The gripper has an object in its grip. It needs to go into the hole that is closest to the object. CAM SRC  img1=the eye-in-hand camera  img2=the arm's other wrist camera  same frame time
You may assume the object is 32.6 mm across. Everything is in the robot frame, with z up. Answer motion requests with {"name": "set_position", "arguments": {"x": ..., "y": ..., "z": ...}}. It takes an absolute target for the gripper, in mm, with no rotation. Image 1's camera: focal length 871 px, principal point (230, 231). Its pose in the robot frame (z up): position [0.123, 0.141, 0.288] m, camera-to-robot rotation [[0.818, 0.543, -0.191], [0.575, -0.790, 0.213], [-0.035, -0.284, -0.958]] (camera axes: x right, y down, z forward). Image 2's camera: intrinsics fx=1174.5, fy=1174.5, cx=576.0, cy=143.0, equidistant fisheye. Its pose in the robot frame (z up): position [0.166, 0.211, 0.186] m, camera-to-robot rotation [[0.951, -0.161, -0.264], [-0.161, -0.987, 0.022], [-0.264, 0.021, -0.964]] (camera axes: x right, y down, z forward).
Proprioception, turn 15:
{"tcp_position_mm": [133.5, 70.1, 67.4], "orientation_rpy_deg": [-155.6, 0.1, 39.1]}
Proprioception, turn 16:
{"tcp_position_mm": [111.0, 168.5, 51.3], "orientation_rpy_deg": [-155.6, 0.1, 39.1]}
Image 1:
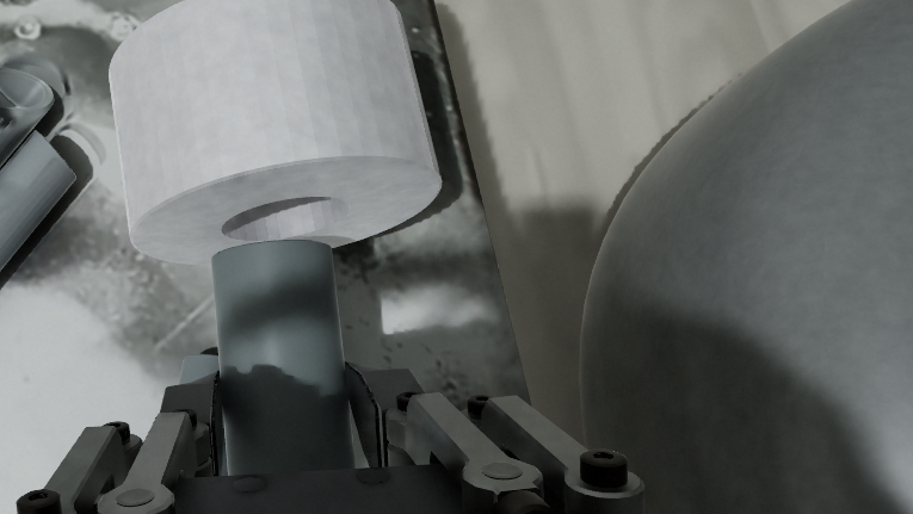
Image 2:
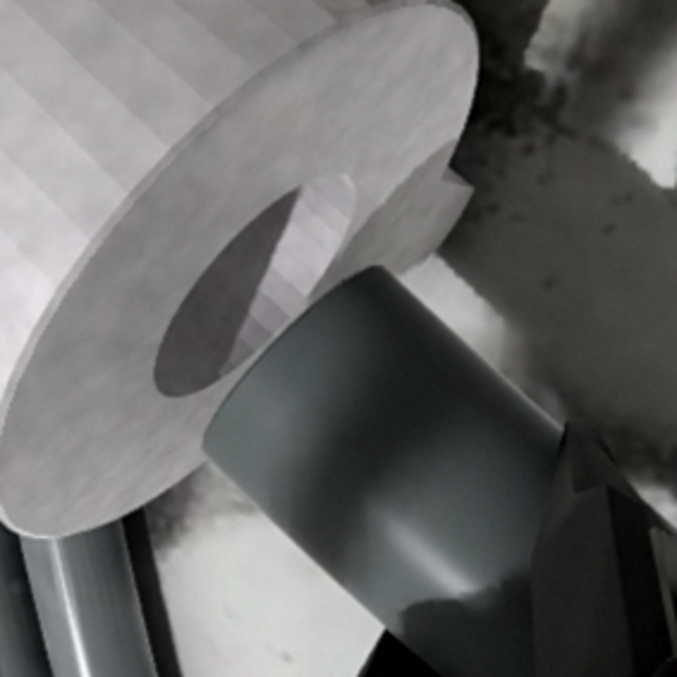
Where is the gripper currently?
[111.0, 168.5, 51.3]
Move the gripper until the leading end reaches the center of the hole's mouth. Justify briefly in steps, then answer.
Now at [111.0, 168.5, 51.3]
Move by [-1.6, 9.4, 2.5]
x: 111.0 - 1.6 = 109.4
y: 168.5 + 9.4 = 177.9
z: 51.3 + 2.5 = 53.8
So: {"name": "set_position", "arguments": {"x": 109.4, "y": 177.9, "z": 53.8}}
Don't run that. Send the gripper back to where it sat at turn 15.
{"name": "set_position", "arguments": {"x": 133.5, "y": 70.1, "z": 67.4}}
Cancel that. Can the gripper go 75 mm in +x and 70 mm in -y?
{"name": "set_position", "arguments": {"x": 186.0, "y": 98.5, "z": 51.3}}
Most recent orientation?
[-155.6, 0.1, 39.1]
